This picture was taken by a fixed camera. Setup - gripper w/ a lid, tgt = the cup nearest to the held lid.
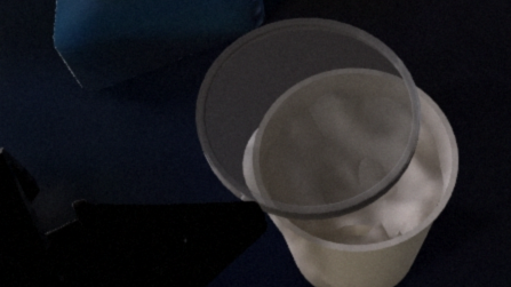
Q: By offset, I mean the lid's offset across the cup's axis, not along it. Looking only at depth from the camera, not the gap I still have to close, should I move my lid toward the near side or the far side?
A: Toward the near side.
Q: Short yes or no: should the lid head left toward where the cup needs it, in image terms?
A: No
